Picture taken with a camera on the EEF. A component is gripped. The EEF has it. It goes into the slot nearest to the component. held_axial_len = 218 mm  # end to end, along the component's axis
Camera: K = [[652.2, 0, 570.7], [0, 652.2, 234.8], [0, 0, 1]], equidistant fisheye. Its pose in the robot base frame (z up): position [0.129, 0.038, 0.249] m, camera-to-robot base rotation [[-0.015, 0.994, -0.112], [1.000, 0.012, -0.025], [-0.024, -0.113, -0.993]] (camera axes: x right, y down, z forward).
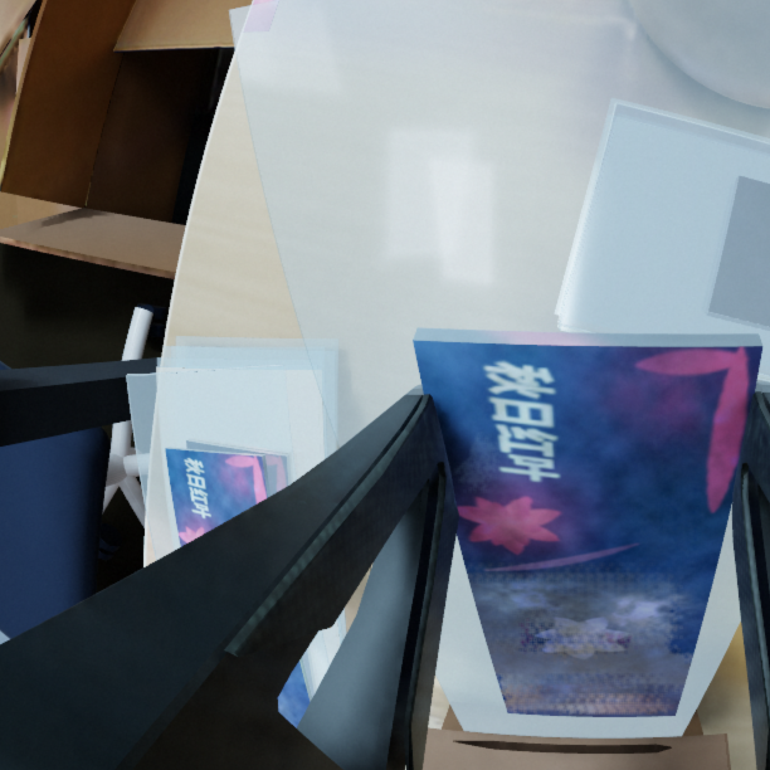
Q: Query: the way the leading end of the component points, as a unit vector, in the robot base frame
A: [0.82, 0.00, -0.57]
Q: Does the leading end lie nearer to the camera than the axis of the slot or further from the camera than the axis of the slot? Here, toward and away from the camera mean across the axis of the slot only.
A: Further
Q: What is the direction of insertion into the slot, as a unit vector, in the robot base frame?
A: [0.83, 0.00, -0.56]
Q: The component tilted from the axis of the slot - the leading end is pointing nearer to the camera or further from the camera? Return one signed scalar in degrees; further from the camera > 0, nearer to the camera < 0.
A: 0
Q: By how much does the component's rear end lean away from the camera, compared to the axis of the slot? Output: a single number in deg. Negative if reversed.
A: 0
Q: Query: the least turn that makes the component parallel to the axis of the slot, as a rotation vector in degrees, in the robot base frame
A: [0, 0, 0]
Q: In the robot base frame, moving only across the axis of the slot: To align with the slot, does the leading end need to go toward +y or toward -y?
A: -y
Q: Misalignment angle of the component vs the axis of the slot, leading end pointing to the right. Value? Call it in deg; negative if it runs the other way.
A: 0
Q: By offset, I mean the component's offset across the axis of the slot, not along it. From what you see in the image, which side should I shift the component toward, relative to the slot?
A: The left
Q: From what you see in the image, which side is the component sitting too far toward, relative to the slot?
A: The right
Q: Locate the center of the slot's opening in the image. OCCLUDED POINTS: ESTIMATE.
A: (561, 748)
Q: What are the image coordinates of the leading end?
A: (572, 737)
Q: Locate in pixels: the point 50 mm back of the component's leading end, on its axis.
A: (573, 683)
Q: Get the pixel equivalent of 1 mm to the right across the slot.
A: 3.0
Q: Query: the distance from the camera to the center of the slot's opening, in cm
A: 23.8 cm
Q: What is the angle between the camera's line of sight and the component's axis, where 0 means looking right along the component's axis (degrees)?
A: 18°
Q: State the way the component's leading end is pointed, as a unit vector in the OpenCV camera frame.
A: [0.00, 0.88, 0.48]
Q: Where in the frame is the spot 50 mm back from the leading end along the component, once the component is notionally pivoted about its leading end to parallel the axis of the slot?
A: (572, 682)
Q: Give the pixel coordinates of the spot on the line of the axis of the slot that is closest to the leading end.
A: (561, 741)
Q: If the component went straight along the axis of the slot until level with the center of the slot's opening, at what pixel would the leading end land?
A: (572, 744)
